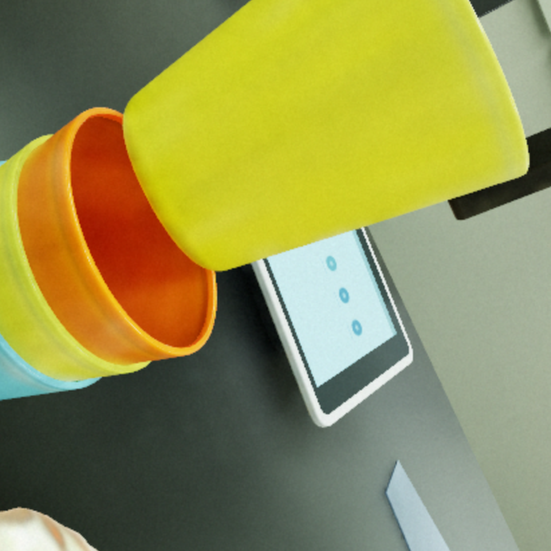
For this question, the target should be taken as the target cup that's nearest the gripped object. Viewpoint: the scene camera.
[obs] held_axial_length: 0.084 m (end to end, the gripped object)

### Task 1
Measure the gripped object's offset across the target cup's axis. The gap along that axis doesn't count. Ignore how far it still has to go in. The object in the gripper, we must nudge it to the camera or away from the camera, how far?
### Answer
To the camera, 4.4 mm.
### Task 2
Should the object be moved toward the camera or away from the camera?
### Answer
toward the camera
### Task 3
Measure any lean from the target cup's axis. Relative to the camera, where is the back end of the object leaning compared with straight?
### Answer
Away from the camera
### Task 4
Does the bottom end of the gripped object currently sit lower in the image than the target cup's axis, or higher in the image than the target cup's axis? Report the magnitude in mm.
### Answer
Higher, 8.0 mm
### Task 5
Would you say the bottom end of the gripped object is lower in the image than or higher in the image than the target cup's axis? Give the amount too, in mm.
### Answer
Higher, 8.0 mm
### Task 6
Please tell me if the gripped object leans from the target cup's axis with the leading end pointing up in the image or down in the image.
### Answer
Down
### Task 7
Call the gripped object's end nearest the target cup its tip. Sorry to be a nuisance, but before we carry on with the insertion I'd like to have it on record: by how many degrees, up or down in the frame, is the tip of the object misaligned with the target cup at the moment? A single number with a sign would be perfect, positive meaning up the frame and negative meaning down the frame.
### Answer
-4°
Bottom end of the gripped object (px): (166, 190)
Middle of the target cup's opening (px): (150, 227)
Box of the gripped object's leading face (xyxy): [118, 112, 209, 269]
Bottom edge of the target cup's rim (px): (200, 340)
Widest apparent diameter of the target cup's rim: 250 px
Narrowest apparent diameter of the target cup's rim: 112 px
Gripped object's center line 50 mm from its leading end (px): (326, 105)
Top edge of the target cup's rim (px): (99, 113)
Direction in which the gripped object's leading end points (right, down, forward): [-0.83, 0.42, 0.37]
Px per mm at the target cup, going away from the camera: 1.5
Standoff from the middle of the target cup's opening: 7.7 mm
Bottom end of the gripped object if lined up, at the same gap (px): (172, 218)
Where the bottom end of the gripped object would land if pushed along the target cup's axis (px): (145, 200)
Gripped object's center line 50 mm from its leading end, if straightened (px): (327, 116)
